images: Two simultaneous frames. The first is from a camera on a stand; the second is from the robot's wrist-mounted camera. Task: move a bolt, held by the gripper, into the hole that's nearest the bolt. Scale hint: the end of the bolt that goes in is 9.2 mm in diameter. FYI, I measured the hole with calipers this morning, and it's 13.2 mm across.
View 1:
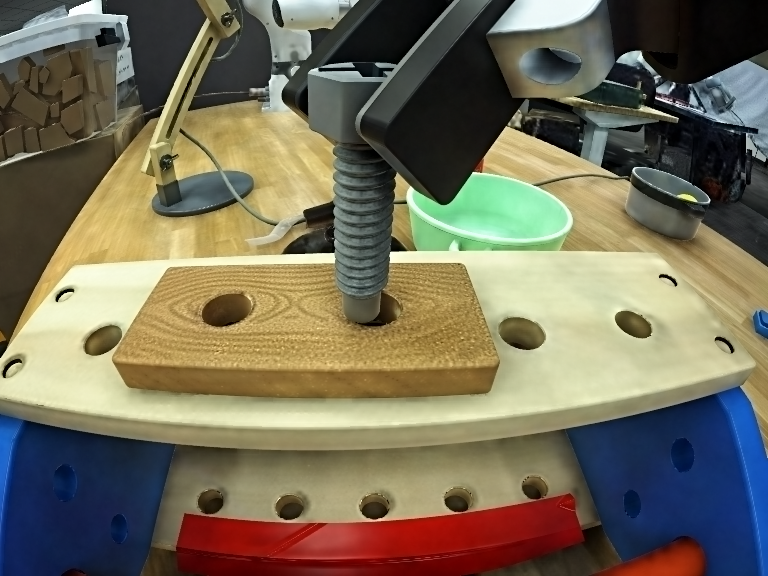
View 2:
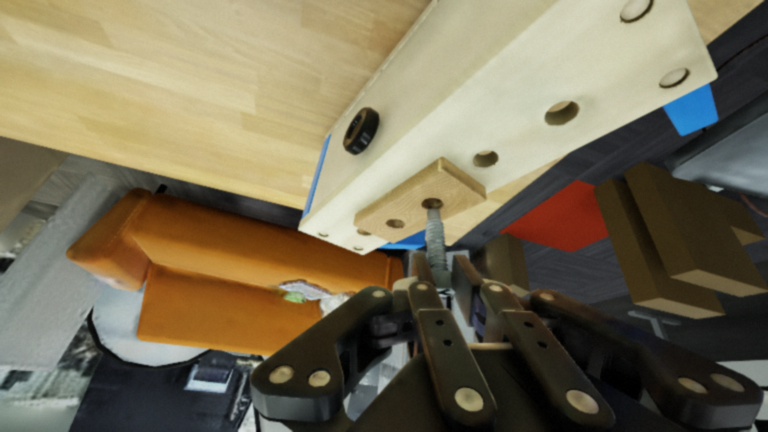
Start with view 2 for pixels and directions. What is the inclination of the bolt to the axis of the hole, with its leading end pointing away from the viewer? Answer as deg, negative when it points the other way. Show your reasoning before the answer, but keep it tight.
Leading end at [433, 211]
50 mm back along its center line: [439, 288]
If it were straight, that would be at [432, 287]
The difference has a component of 1.2 px away from the viewer
At about 0.59 px/mm, that's 1.2 / 0.59 = 2.0 mm
Its back end leans asin(2.0 / 50) = 2° that way, so its leading end points toward the viewer
Answer: -2
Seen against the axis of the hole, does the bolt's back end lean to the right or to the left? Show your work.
Leading end at [433, 211]
50 mm back along its center line: [439, 288]
If it were straight, that would be at [432, 287]
The difference has a component of 7.5 px to the right
At about 1.85 px/mm, that's 7.5 / 1.85 = 4.1 mm
Its back end leans asin(4.1 / 50) = 5° that way, so its leading end points to the left
Answer: right
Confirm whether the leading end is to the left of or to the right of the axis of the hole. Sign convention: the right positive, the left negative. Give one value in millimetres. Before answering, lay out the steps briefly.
Leading end at [433, 211], hole at [432, 204]
Gap along the axis ≈ 2.0 mm
Pushed straight in, it lands at [433, 208]
Its miss has a component of 1.0 px to the right
Scale that way ≈ 1.59 px/mm
Offset = 1.0 / 1.59 = 0.6 mm
Answer: 0.6
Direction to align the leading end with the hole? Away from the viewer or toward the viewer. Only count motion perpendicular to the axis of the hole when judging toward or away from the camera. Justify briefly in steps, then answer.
View 2: leading end at [433, 211], hole at [432, 204]
View 1: leading end at [361, 310], hole at [373, 306]
Let g be the gap along the axis, d the offset away from view 2's camera, and s the offset to the right in view 2
s ≈ 0.7 mm
In view 2 it looks 4.4 mm out along the axis: 0.82 g + 0.57 d = 4.4
In view 1 it looks -0.9 mm out along the axis: 0.78 g - 0.46 d - 0.42 s = -0.9
Solving: g = 2.0 mm, d = 4.8 mm
Answer: toward
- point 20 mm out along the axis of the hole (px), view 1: [373, 232]
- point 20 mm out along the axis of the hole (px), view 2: [431, 232]
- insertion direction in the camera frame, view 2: [0.10, -0.85, 0.52]
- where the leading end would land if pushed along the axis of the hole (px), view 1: [361, 317]
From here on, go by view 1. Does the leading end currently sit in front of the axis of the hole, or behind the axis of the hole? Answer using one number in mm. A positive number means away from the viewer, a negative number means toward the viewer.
-4.0
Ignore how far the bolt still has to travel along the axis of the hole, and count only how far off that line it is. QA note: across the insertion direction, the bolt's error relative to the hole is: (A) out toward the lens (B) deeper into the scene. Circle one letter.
A
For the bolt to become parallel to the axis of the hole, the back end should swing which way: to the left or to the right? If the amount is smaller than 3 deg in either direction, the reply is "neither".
neither
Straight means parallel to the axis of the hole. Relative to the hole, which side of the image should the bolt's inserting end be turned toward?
Right
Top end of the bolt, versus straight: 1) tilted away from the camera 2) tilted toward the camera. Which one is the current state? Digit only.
2
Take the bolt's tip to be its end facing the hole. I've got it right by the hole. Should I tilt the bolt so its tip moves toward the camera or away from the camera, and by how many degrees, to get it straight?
Tip toward the camera, 5°
